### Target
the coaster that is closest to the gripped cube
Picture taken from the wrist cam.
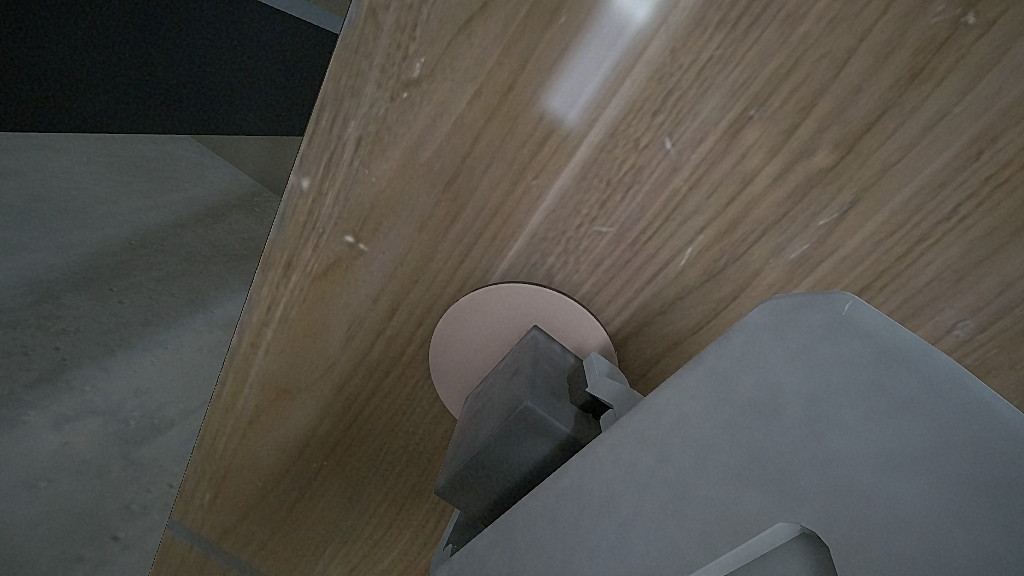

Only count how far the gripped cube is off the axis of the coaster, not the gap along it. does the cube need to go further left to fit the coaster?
yes

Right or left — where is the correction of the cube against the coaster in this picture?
Left

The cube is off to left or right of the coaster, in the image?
Right

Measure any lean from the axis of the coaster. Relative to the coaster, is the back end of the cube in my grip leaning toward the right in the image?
Yes

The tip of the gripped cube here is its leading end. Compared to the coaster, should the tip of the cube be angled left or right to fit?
Right.

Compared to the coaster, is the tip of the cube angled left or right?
Left.

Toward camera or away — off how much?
3 mm toward the camera.

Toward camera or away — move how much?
3 mm away from the camera.
